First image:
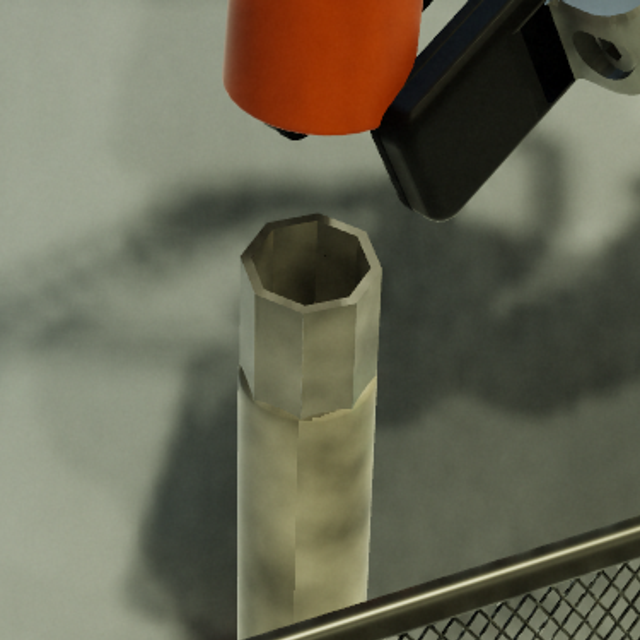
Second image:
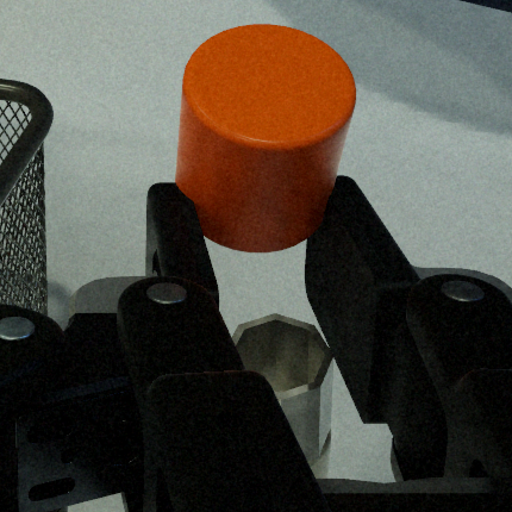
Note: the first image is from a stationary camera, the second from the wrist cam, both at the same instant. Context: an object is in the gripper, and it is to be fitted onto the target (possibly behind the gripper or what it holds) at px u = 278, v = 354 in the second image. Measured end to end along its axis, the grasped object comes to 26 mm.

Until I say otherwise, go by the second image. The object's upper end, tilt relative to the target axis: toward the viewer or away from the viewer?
Toward
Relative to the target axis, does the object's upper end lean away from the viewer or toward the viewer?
Toward
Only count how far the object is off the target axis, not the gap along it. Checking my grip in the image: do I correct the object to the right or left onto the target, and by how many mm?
Right, 3.8 mm
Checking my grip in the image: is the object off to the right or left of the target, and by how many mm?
Left, 3.8 mm
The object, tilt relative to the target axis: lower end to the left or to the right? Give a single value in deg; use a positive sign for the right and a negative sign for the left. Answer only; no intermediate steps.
-7.1
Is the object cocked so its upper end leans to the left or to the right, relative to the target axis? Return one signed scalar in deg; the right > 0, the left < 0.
7.1
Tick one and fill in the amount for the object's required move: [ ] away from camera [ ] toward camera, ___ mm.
Toward camera, 2.9 mm
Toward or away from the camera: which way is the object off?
Away from the camera
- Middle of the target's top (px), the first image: (310, 261)
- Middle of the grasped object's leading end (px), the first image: (316, 88)
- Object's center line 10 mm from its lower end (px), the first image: (323, 20)
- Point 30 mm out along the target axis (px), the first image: (315, 100)
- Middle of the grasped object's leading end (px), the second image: (250, 192)
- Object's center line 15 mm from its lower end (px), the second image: (260, 132)
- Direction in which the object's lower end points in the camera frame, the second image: [0.05, 0.67, 0.74]
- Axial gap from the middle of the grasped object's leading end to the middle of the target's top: 36.5 mm
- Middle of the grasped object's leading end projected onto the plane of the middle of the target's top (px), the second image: (256, 341)
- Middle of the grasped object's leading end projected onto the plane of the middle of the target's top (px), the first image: (310, 287)
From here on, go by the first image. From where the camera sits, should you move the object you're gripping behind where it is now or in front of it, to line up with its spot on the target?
Behind
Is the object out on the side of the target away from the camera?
No
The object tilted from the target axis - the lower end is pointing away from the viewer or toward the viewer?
Toward
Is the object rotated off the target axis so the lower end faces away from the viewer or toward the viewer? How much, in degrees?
12.0 degrees toward
